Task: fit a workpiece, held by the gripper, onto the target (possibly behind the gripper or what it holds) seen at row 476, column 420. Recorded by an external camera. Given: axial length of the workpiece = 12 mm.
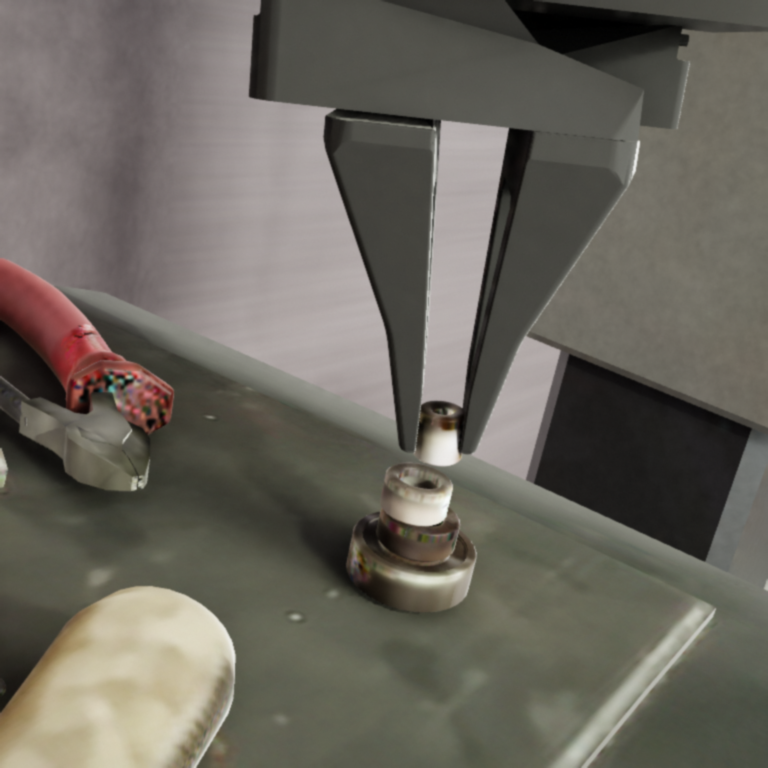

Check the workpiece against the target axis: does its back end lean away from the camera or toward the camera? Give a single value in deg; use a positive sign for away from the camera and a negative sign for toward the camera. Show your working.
If it were straight, the workpiece would be seen about 66° from end-on
It's seen about 65° from end-on
Its back end leans 66 - 65 = 1° toward the camera, so its lower end points away from the camera
Answer: -1
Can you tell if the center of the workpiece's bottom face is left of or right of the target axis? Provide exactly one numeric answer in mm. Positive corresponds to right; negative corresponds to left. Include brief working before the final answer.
Lower end at (436, 456), target at (420, 476)
Gap along the axis ≈ 6.4 mm
Pushed straight on, it lands at (430, 481)
Its miss has a component of 11.4 px right
Scale that way ≈ 4.33 px/mm
Offset = 11.4 / 4.33 = 2.6 mm
Answer: 2.6
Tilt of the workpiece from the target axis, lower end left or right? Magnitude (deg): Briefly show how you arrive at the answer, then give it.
Lower end at (436, 456)
10 mm back along its center line: (442, 416)
If it were straight, that would be at (445, 417)
The difference has a component of 3.7 px left
At about 4.45 px/mm, that's 3.7 / 4.45 = 0.8 mm
Its back end leans asin(0.8 / 10) = 5° that way, so its lower end points right
Answer: right, 5 degrees
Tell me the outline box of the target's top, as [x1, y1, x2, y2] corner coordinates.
[386, 460, 453, 493]
